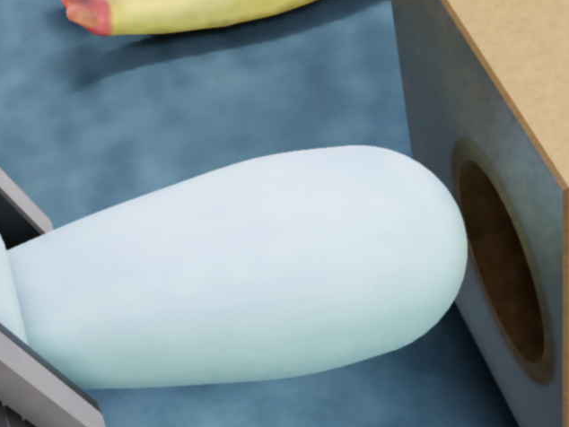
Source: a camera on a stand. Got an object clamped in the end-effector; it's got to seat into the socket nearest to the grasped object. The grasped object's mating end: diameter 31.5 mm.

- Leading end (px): (458, 230)
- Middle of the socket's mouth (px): (499, 262)
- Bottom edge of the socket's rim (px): (534, 364)
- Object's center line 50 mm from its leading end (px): (120, 300)
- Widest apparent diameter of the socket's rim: 215 px
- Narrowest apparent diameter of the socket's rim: 48 px
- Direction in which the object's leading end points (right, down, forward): [0.91, -0.21, 0.35]
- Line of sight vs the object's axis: 69°
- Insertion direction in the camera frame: [0.93, -0.33, 0.18]
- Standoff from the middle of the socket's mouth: 6.7 mm
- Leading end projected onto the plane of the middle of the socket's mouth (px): (499, 216)
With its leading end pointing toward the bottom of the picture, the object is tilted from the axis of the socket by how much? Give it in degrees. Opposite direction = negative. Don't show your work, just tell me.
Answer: 6
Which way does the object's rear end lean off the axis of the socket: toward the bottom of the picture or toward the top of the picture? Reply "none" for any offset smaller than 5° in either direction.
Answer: Up
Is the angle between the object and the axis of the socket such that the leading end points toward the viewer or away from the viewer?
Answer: Away
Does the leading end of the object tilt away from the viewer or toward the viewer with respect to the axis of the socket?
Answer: Away
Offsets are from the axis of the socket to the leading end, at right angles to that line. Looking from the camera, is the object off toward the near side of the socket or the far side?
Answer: Near side
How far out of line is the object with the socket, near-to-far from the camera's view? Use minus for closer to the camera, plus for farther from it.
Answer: -9.7 mm
